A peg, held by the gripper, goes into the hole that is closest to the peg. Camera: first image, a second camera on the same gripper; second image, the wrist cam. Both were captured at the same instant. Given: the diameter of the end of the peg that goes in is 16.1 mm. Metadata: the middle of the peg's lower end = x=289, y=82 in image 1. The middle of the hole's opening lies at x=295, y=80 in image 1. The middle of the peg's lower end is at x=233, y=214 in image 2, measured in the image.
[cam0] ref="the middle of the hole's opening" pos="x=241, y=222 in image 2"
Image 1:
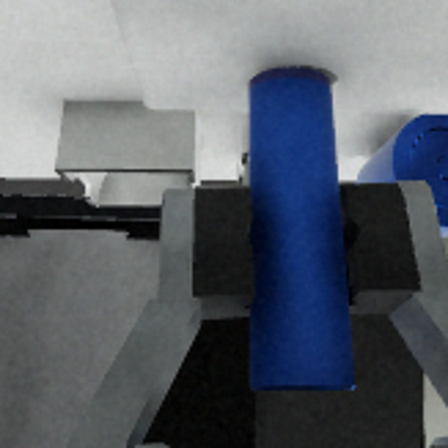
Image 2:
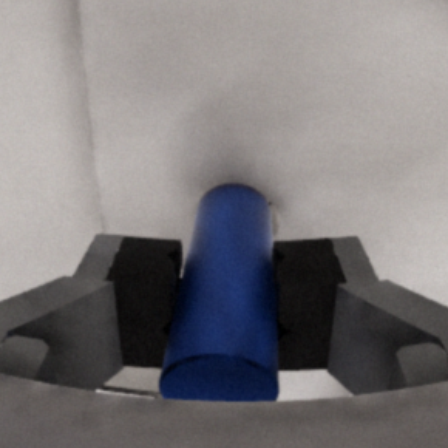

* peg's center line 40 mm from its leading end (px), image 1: x=300, y=316
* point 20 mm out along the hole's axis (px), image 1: x=299, y=184
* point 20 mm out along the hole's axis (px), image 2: x=238, y=283
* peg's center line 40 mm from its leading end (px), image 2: x=223, y=343
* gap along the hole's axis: 0.0016 m
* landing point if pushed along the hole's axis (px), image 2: x=234, y=210
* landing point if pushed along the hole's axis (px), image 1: x=289, y=74
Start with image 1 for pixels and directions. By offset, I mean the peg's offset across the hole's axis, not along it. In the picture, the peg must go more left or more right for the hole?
More right
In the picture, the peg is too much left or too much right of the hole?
Too much left
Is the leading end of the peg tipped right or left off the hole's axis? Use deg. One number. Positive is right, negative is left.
-1
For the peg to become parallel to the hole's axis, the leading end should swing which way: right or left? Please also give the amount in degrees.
right, 1°
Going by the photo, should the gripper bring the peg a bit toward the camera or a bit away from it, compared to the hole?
A bit away from the camera, 3.6 mm.
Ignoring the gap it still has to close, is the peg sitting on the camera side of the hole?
Yes
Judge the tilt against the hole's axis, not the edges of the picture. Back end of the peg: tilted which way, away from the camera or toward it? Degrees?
Toward the camera, 5°
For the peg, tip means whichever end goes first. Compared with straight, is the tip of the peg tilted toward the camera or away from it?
The tip is tilted 5° away from the camera.
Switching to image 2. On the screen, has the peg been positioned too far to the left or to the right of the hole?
It has been positioned too far to the left.
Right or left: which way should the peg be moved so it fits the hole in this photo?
right
